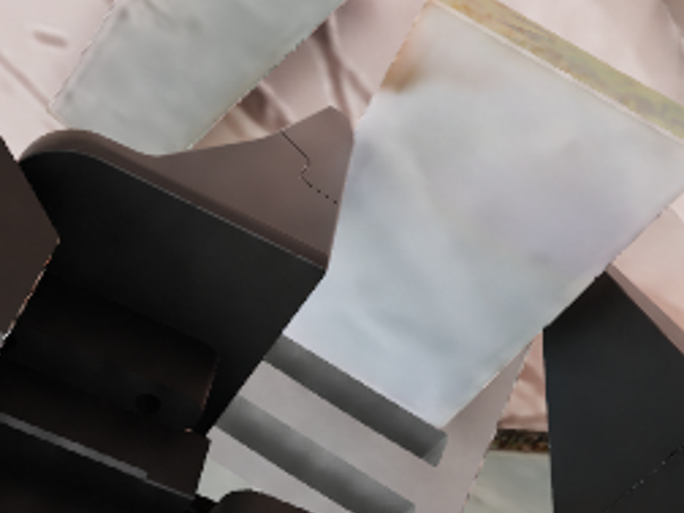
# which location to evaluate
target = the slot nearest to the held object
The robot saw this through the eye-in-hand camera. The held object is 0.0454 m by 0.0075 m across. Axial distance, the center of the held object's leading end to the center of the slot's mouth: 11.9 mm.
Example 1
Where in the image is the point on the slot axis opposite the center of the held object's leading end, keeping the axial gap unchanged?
[370, 373]
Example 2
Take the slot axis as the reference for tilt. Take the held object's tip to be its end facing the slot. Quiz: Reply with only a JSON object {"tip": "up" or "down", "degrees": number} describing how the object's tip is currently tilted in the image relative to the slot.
{"tip": "up", "degrees": 2}
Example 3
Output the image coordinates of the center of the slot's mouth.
[352, 395]
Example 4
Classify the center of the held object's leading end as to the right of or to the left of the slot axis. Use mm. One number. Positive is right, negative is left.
-4.0
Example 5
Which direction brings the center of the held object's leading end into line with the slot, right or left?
right
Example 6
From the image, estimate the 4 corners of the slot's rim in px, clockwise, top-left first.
[271, 323], [451, 436], [436, 469], [251, 354]
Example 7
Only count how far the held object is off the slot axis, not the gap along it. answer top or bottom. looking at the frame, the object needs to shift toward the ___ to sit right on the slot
bottom
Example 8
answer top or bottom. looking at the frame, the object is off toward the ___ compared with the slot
top
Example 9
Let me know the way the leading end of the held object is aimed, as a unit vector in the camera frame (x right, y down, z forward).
[-0.35, 0.54, 0.77]
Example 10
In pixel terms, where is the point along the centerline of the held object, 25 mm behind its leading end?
[392, 308]
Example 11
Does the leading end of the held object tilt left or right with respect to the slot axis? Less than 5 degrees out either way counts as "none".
none
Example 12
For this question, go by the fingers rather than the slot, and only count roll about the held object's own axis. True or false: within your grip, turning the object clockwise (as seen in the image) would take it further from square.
True
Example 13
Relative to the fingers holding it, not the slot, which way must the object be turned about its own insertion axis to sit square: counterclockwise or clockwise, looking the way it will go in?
Counterclockwise
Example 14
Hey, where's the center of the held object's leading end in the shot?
[353, 360]
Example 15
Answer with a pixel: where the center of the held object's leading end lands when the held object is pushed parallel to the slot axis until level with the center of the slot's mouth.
[335, 383]
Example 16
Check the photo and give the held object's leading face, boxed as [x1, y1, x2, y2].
[251, 291, 451, 430]
